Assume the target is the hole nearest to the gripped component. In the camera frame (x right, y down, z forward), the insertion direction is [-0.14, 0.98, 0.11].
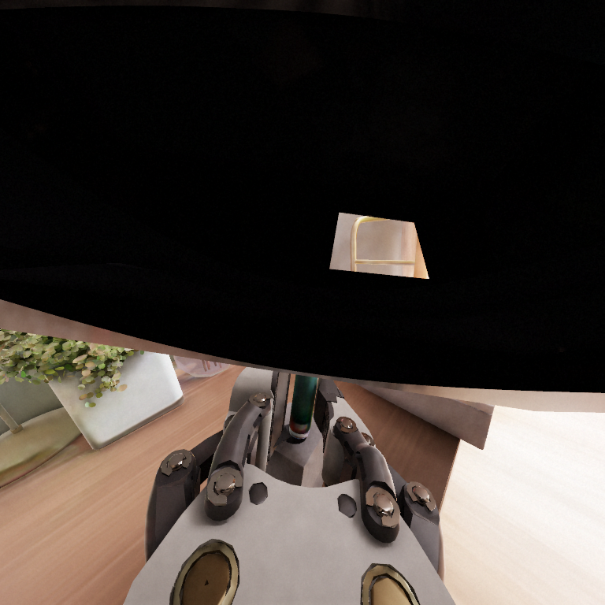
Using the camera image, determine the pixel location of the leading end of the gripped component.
(299, 431)
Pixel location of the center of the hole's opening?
(293, 433)
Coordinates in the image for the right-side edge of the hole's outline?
(307, 435)
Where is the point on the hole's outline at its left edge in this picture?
(280, 430)
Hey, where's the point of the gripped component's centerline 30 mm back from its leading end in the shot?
(304, 391)
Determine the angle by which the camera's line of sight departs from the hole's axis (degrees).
51 degrees
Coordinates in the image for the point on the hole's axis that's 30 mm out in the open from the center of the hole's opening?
(299, 394)
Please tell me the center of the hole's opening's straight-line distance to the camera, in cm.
17.6 cm
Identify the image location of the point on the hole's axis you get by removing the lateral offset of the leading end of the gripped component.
(294, 428)
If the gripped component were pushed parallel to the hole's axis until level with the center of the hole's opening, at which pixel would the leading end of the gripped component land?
(298, 436)
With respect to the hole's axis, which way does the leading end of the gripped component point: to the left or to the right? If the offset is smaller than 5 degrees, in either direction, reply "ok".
ok
